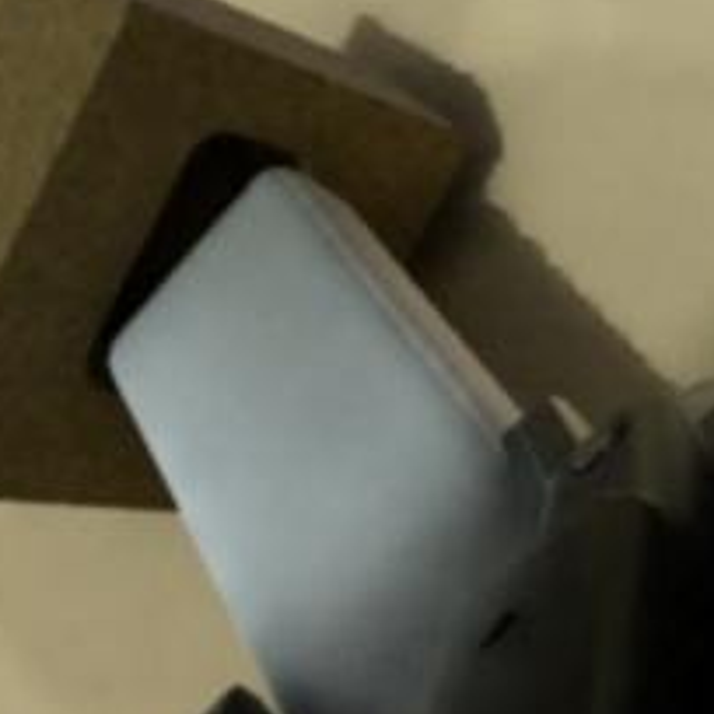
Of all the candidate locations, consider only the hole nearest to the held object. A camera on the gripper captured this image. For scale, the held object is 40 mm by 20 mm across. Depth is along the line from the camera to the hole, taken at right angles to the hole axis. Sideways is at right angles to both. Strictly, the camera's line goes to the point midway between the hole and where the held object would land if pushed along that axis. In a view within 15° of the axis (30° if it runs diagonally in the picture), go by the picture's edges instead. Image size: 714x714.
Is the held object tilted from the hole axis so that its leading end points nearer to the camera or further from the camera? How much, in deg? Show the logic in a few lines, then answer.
If it were straight, the held object would be seen about 42° from end-on
It's seen about 46° from end-on
Its rear end leans 46 - 42 = 4° further from the camera, so its leading end points nearer to the camera
Answer: nearer, 4 degrees
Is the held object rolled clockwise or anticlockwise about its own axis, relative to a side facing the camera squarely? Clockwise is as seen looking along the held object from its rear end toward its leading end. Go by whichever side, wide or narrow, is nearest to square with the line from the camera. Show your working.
Across its leading end, its midline runs from (141, 363) to (302, 178)
Square to the camera, that would run from (113, 343) to (325, 201)
So it's rolled about 22° anticlockwise
Answer: anticlockwise
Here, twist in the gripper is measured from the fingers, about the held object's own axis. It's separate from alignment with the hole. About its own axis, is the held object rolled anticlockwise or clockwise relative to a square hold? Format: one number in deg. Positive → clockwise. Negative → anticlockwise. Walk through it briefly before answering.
Across its leading end, its midline runs from (141, 363) to (302, 178)
Square in the fingers, that would run from (129, 356) to (313, 186)
So it's rolled about 9° anticlockwise
Answer: -9
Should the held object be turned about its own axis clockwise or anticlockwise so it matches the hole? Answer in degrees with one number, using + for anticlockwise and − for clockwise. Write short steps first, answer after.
Across its leading end, its midline runs from (141, 363) to (302, 178)
Matched to the hole, that would run from (158, 367) to (286, 170)
So it's rolled about 11° clockwise
Answer: 11
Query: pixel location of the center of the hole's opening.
(201, 270)
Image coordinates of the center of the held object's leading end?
(221, 271)
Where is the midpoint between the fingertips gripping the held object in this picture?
(435, 625)
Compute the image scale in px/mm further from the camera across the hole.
5.0
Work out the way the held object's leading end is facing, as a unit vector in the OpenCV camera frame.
[-0.49, -0.50, 0.72]
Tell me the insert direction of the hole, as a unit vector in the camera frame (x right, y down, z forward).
[-0.56, -0.38, 0.74]
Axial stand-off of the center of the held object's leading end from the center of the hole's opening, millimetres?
2.5 mm
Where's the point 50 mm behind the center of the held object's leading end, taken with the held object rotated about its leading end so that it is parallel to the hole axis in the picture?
(419, 479)
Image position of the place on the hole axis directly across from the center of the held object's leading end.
(209, 278)
